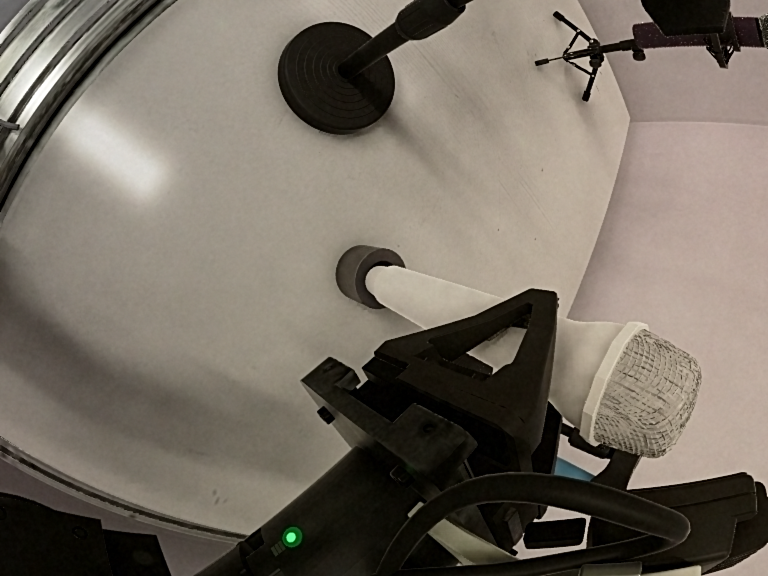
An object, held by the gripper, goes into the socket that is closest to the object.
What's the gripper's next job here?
Swing the object's tail end 3° toward the top of the picture and 4° away from the viewer, pivoting on its leading end. Move the object 1.7 mm toward the top of the picture and 6.0 mm away from the viewer. Then guide it straight in.
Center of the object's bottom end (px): (378, 280)
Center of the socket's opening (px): (382, 279)
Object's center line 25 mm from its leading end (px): (393, 286)
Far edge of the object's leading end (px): (390, 283)
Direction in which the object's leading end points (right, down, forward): [-0.47, -0.21, 0.86]
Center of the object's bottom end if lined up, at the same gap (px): (384, 280)
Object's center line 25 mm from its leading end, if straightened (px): (395, 285)
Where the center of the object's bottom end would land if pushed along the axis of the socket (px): (375, 279)
